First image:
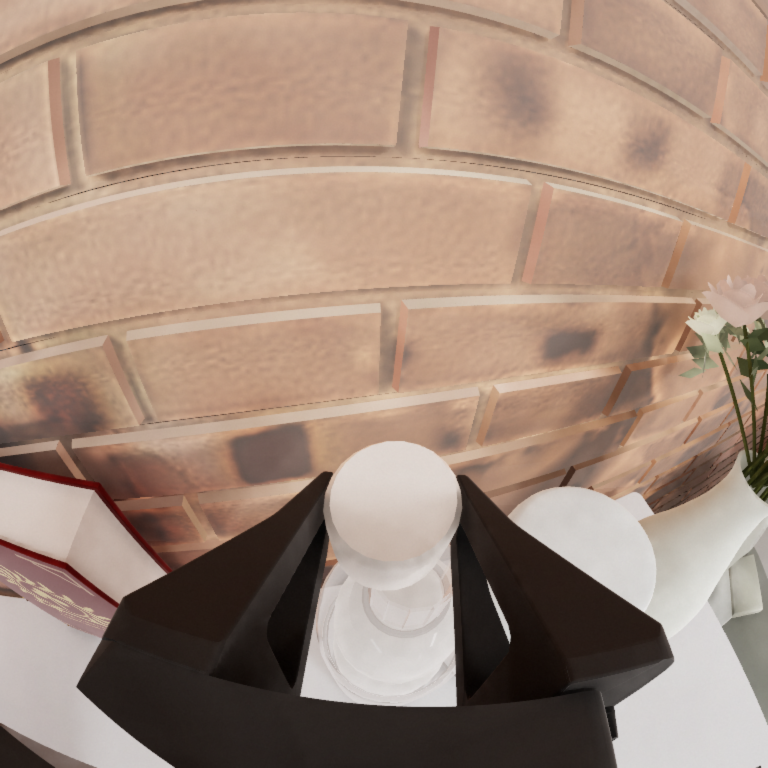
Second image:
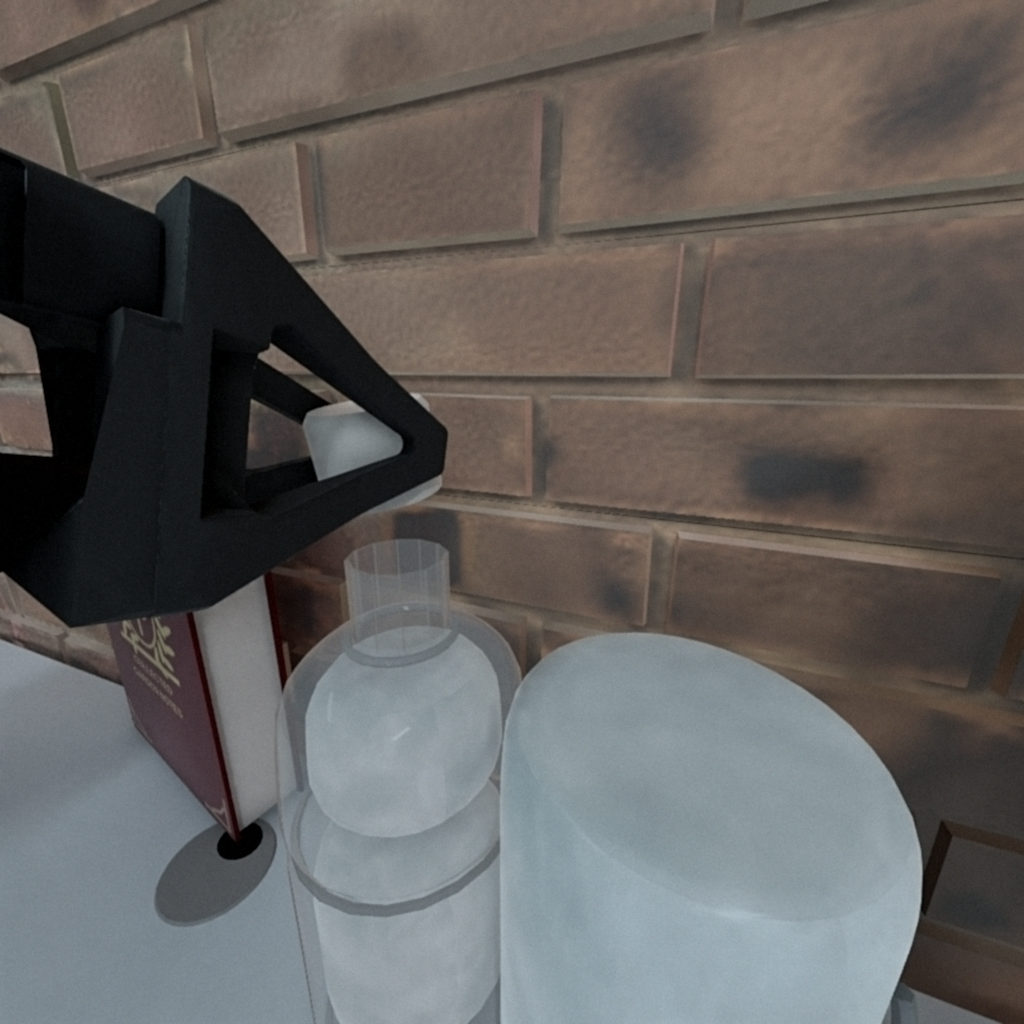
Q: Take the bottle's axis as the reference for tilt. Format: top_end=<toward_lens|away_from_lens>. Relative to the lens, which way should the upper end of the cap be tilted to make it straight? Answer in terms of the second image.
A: top_end=away_from_lens
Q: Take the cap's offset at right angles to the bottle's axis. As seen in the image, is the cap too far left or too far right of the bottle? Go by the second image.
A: Too far left
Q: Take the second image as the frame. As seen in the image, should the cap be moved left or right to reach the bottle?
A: Right
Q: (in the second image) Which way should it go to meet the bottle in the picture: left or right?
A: Right
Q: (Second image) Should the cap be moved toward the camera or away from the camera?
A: toward the camera
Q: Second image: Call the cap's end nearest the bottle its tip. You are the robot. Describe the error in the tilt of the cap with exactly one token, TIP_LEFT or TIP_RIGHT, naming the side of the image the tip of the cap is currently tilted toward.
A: TIP_RIGHT
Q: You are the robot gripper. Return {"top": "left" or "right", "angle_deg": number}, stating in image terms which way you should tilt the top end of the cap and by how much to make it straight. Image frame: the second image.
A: {"top": "right", "angle_deg": 8.9}
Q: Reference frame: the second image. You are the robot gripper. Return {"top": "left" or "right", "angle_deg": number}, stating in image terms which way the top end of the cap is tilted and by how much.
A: {"top": "left", "angle_deg": 8.9}
